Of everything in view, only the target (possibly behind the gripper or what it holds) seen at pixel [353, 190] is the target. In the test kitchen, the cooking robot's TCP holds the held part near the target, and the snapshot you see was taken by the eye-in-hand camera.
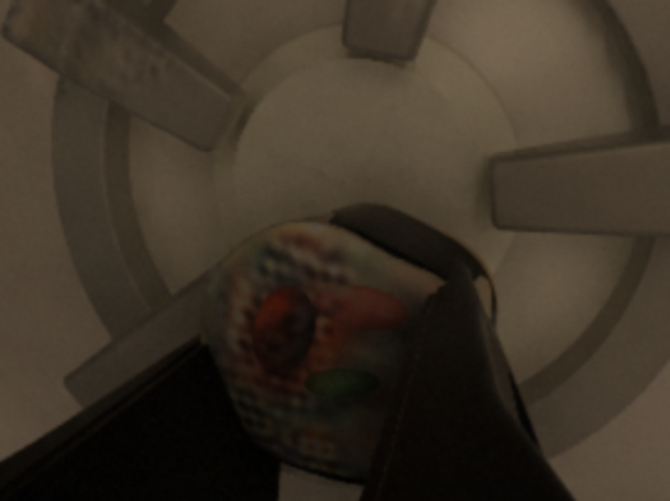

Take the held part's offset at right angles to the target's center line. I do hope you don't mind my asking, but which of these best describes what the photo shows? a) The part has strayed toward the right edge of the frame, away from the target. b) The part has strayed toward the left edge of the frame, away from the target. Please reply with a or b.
a
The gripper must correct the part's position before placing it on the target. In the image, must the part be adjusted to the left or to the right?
To the left
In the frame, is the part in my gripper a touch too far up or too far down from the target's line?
down
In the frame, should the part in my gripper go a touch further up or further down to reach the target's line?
up
